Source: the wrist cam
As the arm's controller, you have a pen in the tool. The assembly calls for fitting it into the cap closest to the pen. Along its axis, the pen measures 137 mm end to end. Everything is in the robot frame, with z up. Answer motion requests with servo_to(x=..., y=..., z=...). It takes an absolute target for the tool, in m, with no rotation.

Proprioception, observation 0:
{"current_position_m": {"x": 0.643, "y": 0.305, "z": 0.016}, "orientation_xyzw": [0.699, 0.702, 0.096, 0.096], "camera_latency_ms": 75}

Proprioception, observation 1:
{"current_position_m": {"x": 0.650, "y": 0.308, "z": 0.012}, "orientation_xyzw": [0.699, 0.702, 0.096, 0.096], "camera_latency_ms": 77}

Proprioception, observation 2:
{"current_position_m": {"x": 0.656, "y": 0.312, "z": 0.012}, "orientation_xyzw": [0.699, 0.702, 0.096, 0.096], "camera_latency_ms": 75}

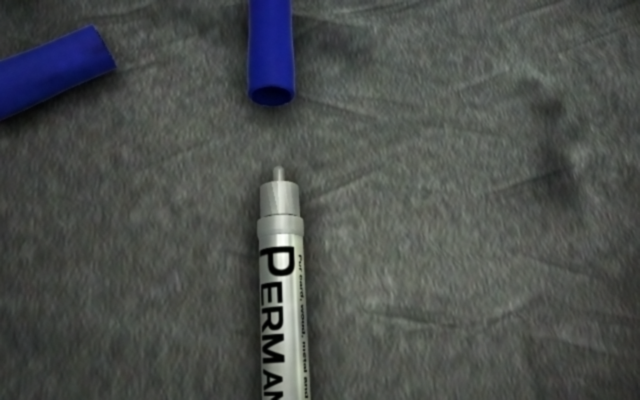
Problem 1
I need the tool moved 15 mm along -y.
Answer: servo_to(x=0.656, y=0.297, z=0.012)
